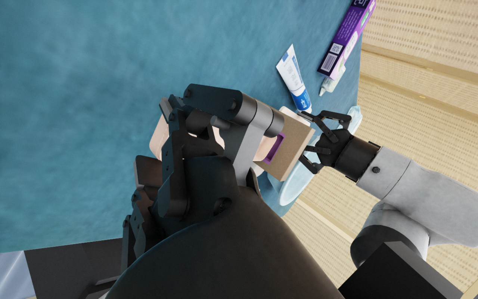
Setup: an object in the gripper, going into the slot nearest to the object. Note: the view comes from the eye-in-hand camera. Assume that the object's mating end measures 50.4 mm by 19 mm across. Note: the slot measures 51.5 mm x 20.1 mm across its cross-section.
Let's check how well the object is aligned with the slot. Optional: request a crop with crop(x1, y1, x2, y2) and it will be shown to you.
crop(190, 80, 320, 210)
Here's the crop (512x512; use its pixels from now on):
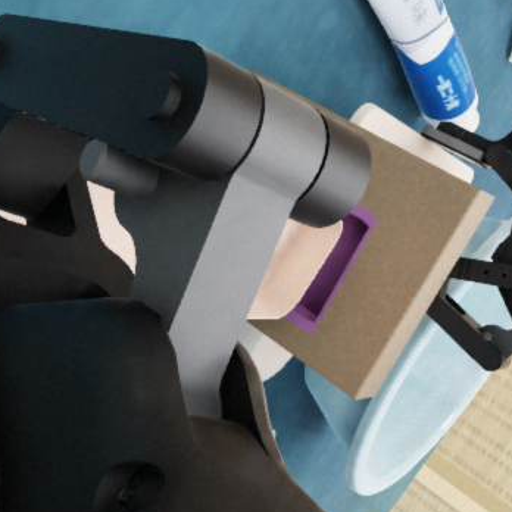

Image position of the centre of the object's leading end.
(303, 258)

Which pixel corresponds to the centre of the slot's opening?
(323, 264)

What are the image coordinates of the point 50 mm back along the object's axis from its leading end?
(242, 251)

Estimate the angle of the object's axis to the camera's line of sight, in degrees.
26°

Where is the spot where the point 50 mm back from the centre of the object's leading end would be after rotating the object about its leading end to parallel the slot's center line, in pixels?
(242, 248)

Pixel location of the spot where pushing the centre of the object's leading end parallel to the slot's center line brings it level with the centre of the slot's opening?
(334, 263)

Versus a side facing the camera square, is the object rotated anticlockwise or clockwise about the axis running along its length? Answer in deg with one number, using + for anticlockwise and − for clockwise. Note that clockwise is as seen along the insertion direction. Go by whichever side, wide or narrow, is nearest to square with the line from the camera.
-28

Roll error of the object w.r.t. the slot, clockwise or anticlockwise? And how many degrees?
clockwise, 4°

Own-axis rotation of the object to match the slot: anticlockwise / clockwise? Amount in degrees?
anticlockwise, 4°

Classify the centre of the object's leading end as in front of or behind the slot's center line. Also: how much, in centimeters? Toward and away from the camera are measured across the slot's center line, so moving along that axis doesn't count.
in front, 0.5 cm

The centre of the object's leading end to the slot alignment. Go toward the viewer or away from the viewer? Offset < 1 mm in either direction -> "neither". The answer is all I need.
away
